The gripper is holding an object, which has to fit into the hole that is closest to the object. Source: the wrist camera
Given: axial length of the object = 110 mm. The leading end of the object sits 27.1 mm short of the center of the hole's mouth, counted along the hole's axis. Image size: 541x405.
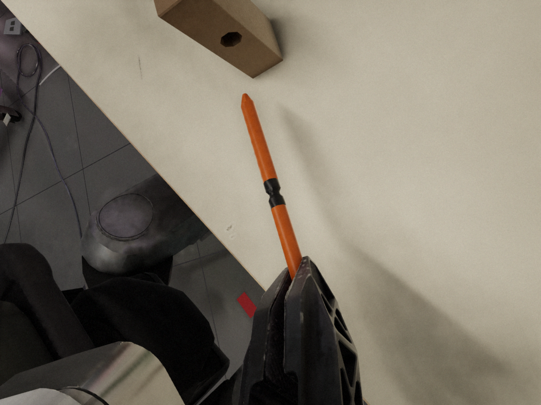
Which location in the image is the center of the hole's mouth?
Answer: (231, 39)
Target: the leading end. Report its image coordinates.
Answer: (244, 95)
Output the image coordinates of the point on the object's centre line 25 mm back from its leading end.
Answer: (257, 137)
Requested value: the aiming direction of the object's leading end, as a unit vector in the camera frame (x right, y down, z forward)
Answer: [-0.27, -0.90, 0.34]
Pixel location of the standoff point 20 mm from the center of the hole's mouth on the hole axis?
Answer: (242, 74)
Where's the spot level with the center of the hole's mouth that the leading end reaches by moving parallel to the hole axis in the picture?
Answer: (230, 48)
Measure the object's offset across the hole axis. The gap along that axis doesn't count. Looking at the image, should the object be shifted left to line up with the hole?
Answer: No
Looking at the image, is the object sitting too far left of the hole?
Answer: Yes
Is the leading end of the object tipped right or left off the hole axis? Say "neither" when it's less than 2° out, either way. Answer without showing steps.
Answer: neither
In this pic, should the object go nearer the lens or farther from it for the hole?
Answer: Nearer
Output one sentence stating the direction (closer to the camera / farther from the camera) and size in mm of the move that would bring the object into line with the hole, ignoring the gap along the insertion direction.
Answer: Move it 6.5 mm closer to the camera.
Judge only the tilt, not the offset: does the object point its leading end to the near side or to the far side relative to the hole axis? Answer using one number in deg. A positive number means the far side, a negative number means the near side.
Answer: 8
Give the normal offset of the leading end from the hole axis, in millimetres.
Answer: 6.7
